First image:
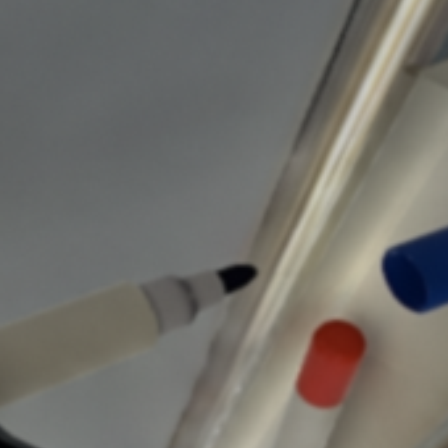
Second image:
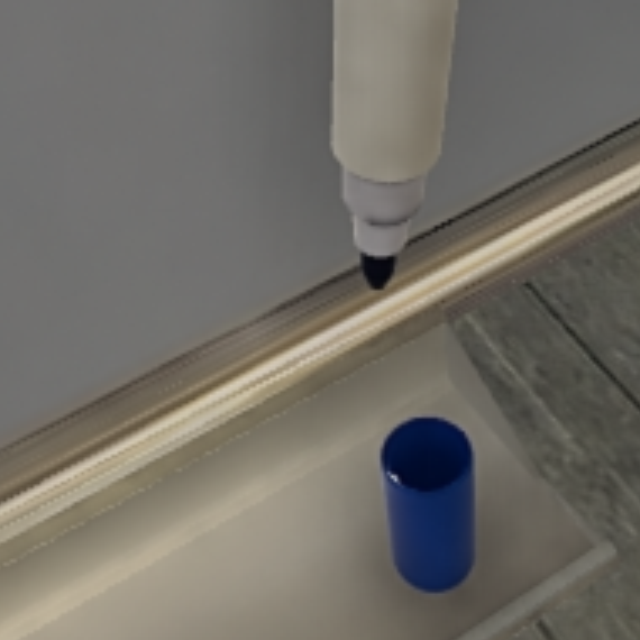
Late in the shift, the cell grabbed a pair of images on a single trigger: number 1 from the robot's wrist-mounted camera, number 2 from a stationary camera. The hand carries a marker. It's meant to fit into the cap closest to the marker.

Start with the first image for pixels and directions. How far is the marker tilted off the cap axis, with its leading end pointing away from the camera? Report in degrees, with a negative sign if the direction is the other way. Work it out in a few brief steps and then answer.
Leading end at (255, 269)
30 mm back along its center line: (80, 336)
If it were straight, that would be at (76, 341)
The difference has a component of 5.0 px towards the camera
At about 1.56 px/mm, that's 5.0 / 1.56 = 3.2 mm
Its rear end leans asin(3.2 / 30) = 6° that way, so its leading end points away from the camera
Answer: +6
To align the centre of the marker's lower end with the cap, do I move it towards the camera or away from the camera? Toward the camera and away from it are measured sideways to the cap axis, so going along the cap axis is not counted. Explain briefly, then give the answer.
The first image: leading end at (255, 269), cap at (404, 280)
The second image: leading end at (376, 286), cap at (426, 454)
Let g be the gap along the axis, d the offset away from the first image's camera, and s the offset downward in the first image
s ≈ -9.8 mm
In the first image it looks 17.4 mm out along the axis: 0.87 g + 0.49 d + 0.02 s = 17.4
In the second image it looks -4.5 mm across the axis (right is positive): -0.97 d + 0.22 s = -4.5
Solving: g = 18.9 mm, d = 2.4 mm
Answer: towards
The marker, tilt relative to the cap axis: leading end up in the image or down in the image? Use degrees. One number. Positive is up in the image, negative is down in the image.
-1
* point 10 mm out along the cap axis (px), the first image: (345, 305)
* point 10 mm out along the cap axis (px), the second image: (423, 402)
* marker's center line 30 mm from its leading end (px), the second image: (391, 68)
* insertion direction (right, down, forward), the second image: [0.08, 0.75, 0.65]
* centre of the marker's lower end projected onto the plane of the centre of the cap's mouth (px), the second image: (385, 390)
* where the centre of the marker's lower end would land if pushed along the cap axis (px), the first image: (365, 225)
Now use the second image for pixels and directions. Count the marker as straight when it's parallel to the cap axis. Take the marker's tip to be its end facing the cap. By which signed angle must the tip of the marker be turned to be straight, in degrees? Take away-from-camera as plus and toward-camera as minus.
+2°
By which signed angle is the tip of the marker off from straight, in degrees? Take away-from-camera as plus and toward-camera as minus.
-2°
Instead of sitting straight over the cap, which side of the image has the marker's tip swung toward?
Left
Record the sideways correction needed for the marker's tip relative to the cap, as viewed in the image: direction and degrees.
Right, 6°
